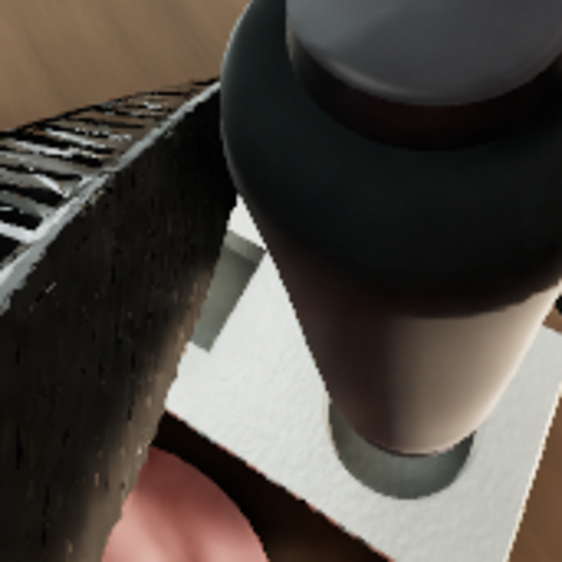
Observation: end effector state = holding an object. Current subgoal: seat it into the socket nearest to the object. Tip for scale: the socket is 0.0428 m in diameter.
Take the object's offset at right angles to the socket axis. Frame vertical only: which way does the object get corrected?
Toward the bottom

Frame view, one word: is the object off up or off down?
up

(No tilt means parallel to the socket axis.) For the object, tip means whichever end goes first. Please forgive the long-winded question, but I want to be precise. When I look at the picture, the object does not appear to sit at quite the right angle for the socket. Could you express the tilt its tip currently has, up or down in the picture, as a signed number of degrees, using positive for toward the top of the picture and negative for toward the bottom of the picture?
-6.6°

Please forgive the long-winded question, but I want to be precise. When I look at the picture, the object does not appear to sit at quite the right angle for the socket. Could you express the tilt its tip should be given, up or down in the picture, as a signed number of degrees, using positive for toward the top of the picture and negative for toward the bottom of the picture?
+6.6°

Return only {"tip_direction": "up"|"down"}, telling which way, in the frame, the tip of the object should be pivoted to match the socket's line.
{"tip_direction": "up"}
